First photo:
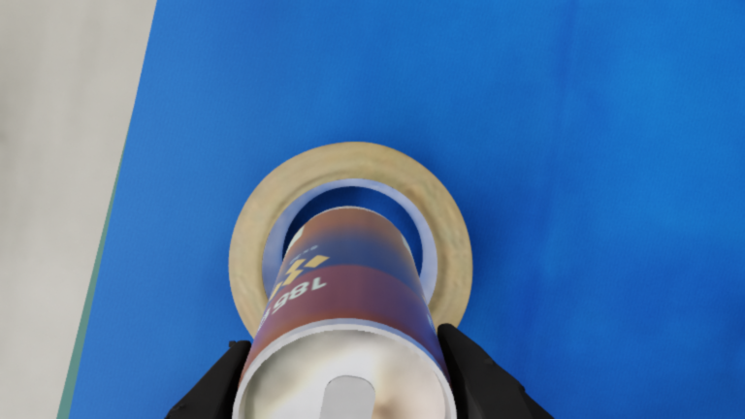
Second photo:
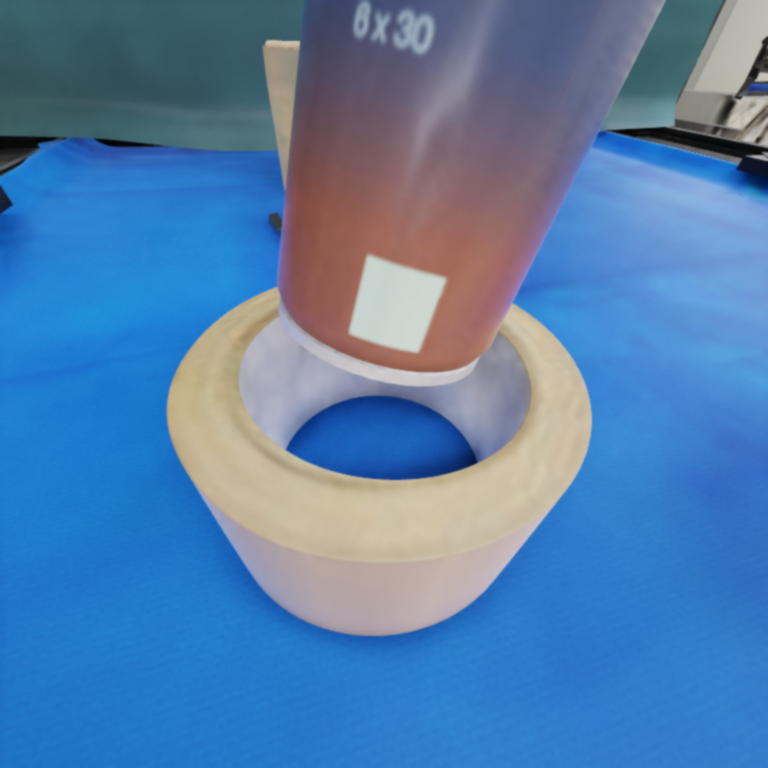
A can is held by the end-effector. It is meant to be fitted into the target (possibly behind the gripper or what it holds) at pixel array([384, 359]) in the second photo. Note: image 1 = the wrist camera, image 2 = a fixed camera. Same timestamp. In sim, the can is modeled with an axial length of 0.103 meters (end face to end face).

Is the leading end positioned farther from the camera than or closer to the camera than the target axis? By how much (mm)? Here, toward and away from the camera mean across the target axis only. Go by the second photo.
0 mm

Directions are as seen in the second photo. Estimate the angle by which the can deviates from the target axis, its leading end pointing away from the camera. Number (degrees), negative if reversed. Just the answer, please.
-9

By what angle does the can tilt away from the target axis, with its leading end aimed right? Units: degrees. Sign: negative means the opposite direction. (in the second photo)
-13

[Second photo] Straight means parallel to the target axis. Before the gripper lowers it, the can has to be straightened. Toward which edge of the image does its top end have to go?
Left

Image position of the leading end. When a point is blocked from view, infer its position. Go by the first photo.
(349, 264)

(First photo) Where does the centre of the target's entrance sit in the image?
(349, 264)

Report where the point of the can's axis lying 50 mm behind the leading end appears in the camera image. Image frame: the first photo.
(348, 319)

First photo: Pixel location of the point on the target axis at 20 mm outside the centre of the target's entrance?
(348, 268)

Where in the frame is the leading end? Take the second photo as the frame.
(382, 324)

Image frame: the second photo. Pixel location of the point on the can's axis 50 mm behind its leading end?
(457, 67)

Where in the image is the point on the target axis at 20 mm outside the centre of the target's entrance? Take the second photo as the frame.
(387, 293)

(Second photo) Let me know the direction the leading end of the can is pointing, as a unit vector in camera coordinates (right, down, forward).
[-0.26, 0.79, 0.55]

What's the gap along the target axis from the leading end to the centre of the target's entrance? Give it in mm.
12 mm

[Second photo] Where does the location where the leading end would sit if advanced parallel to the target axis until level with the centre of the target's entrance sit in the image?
(381, 359)

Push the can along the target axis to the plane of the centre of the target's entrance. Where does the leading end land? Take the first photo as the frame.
(350, 262)
